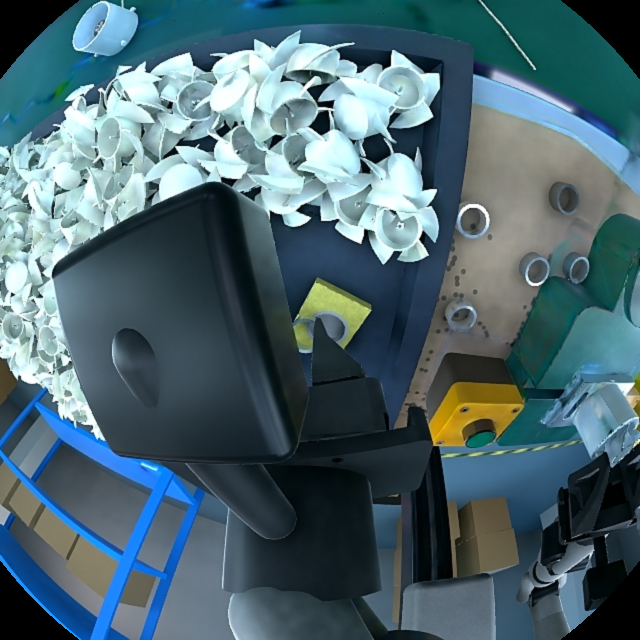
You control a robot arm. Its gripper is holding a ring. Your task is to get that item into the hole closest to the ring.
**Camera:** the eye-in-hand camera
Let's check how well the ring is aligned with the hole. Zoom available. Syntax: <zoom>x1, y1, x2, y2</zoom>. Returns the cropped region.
<zoom>220, 250, 350, 380</zoom>
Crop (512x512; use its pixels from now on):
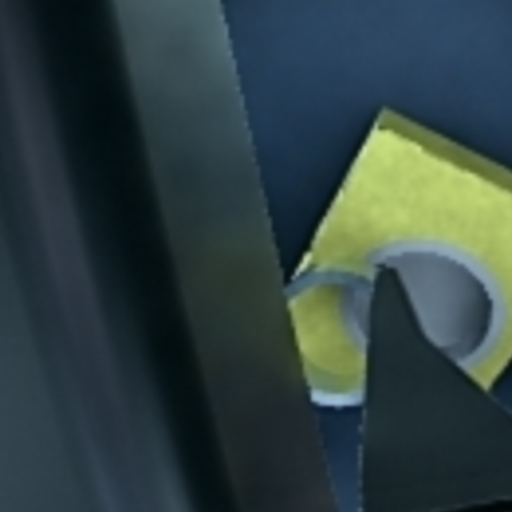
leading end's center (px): (344, 322)
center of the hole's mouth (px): (422, 311)
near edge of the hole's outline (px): (438, 254)
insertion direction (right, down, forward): [0.13, -0.52, 0.84]
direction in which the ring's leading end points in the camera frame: [0.11, -0.20, 0.97]
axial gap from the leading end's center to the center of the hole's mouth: 8.5 mm
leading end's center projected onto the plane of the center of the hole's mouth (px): (352, 296)
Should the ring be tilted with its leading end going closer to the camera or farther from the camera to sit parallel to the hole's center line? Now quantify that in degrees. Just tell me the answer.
20° closer
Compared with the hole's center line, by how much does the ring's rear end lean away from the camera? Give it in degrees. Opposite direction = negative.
-20
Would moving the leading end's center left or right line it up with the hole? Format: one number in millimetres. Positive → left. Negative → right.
-13.0
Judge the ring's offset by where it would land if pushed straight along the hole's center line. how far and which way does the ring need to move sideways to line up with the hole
13.0 mm right
